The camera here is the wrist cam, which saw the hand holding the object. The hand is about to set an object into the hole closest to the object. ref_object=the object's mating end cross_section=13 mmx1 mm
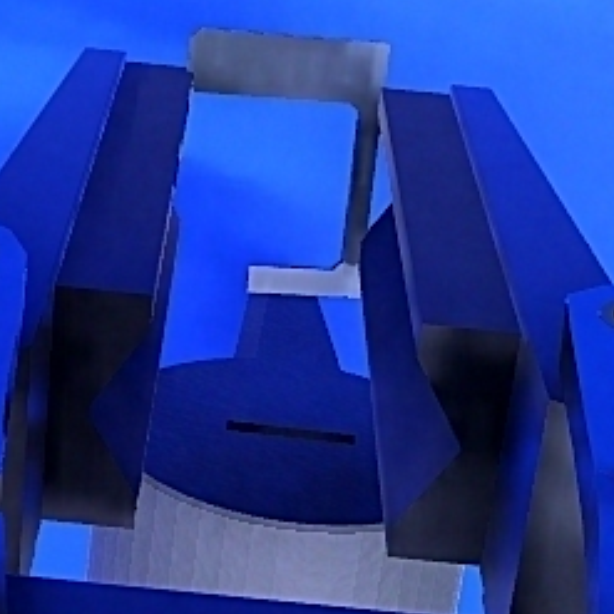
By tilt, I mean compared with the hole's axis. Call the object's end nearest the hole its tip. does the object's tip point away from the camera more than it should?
no
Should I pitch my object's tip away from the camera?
Yes.
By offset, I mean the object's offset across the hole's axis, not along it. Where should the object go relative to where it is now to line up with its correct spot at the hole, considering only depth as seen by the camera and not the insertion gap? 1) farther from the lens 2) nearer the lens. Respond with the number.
2
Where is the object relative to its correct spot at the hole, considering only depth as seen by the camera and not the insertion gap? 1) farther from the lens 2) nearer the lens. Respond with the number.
1
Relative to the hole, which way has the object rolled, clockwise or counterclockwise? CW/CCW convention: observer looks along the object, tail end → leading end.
Counterclockwise
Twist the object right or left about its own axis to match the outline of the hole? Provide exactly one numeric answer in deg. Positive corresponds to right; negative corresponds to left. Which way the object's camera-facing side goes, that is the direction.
-10
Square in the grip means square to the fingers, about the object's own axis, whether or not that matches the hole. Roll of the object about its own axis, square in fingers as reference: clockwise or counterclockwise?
Counterclockwise
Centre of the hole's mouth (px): x=291, y=432
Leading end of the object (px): x=303, y=293
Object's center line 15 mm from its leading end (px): x=317, y=163
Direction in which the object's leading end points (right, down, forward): [-0.10, 0.98, 0.17]
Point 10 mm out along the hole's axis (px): x=302, y=349
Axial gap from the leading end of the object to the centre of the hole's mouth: 15 mm
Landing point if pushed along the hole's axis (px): x=286, y=414
